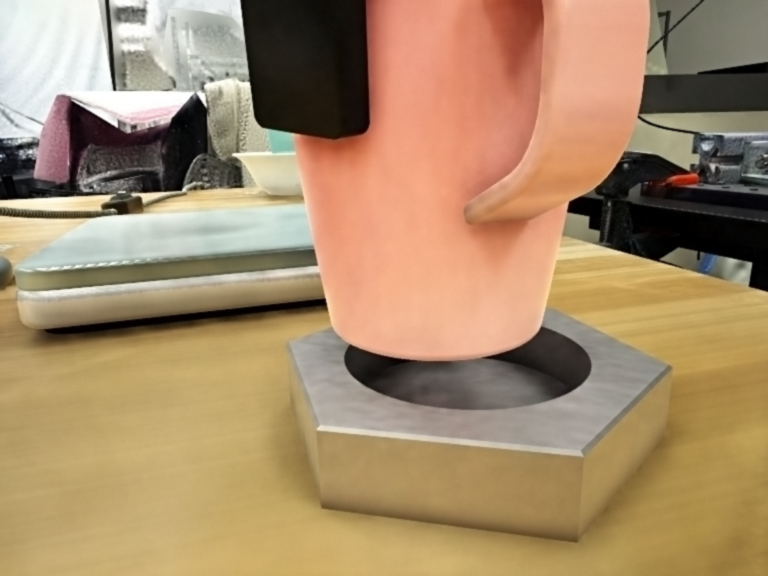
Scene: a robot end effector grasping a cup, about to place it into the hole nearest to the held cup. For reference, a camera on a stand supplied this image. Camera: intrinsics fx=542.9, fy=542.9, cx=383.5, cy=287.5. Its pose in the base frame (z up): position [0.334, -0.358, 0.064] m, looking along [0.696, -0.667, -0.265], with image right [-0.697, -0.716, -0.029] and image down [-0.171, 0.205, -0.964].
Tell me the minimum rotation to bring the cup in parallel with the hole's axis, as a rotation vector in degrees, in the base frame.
[0, 0, 0]

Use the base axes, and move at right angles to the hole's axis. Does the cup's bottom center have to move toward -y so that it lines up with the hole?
yes

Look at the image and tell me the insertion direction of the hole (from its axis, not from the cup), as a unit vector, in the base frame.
[0.00, 0.00, -1.00]

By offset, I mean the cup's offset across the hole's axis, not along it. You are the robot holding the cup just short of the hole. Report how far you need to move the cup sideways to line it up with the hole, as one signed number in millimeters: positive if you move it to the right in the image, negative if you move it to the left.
+6.7 mm

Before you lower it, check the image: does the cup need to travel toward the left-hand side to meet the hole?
No

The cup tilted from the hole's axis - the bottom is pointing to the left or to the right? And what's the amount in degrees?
left, 0.1 degrees

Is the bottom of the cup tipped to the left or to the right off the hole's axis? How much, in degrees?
left, 0.1 degrees

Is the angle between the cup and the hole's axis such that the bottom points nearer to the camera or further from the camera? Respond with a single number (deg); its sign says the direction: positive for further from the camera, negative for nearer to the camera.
0.3

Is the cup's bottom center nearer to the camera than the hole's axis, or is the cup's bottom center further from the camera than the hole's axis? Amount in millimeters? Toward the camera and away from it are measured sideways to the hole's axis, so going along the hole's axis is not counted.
further, 1.5 mm

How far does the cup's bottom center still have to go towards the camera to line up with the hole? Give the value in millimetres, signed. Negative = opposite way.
1.5
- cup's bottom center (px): (434, 323)
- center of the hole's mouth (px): (463, 352)
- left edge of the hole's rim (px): (346, 350)
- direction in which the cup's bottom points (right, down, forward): [0.03, 0.96, 0.27]
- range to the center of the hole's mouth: 12.7 cm
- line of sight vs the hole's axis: 67.9 degrees
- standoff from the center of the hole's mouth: 6.5 mm
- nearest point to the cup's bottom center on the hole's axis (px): (464, 325)
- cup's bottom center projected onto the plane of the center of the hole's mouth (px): (434, 349)
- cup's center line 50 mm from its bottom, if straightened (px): (433, 94)
